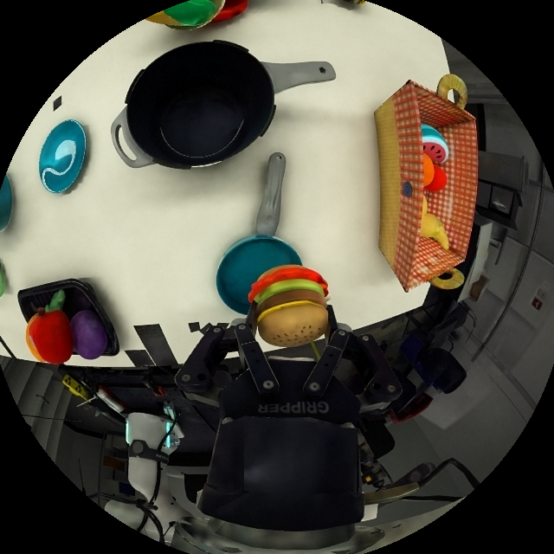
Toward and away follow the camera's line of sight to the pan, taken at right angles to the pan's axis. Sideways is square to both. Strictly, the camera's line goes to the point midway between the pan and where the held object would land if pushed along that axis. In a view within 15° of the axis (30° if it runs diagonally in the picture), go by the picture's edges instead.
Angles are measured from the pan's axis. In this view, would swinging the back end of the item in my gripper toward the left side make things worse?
Yes
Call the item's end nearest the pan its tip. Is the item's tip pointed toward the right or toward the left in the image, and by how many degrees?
Toward the right, 14°
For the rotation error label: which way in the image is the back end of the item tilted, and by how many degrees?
Left, 14°
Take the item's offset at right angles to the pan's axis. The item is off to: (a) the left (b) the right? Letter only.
b
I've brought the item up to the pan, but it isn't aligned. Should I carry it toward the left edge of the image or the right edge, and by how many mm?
The left edge, 23.8 mm
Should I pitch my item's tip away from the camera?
Yes.
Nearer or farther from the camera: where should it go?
farther
